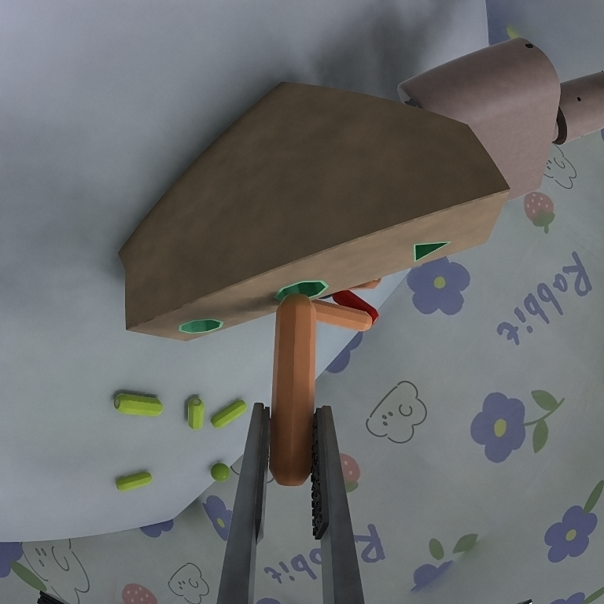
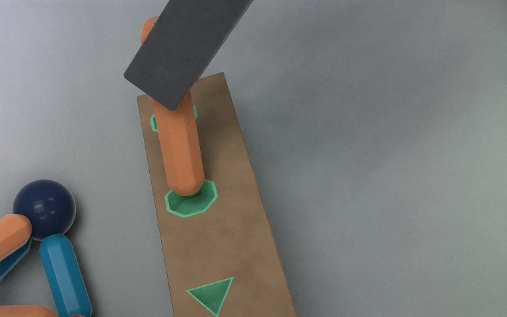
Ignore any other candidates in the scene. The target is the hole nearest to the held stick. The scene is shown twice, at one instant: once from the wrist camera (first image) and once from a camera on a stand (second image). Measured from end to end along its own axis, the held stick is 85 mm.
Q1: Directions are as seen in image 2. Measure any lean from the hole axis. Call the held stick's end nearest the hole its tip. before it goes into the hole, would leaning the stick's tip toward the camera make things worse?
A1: yes

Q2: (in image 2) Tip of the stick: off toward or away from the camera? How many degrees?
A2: Toward, 12°

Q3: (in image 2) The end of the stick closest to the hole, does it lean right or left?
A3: It leans left.

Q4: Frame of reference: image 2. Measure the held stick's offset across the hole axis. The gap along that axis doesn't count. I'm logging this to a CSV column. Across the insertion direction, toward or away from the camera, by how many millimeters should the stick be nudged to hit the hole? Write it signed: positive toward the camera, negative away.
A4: 3
